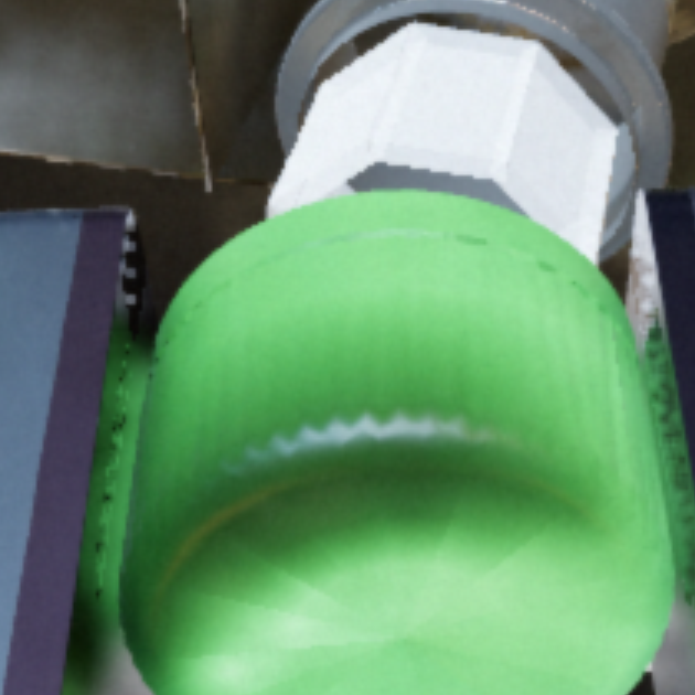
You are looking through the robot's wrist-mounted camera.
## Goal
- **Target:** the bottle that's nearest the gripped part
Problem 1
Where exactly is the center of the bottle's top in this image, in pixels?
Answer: (427, 283)
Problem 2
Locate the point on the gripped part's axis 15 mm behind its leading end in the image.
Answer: (401, 603)
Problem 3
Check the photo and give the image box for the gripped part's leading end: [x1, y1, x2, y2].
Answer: [151, 187, 636, 547]
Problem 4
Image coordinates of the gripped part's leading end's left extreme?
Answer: (153, 344)
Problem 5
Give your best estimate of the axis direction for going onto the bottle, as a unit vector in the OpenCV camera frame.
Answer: [0.13, -0.58, 0.81]
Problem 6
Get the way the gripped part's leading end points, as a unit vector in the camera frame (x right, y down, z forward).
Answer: [-0.09, -0.58, 0.81]
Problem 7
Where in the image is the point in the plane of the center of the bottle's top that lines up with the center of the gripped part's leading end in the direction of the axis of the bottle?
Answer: (435, 263)
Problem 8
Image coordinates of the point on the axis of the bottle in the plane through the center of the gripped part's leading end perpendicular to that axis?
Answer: (389, 402)
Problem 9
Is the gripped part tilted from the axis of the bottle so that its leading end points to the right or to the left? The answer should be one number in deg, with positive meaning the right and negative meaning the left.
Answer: -12.2
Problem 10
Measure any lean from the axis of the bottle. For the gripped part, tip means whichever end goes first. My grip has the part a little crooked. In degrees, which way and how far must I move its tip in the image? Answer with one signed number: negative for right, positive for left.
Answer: -12.2°
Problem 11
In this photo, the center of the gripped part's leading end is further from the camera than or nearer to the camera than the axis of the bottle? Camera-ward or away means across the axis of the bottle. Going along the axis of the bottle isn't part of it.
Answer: Nearer
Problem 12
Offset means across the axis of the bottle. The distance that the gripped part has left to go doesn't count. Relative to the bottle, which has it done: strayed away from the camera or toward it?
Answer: toward
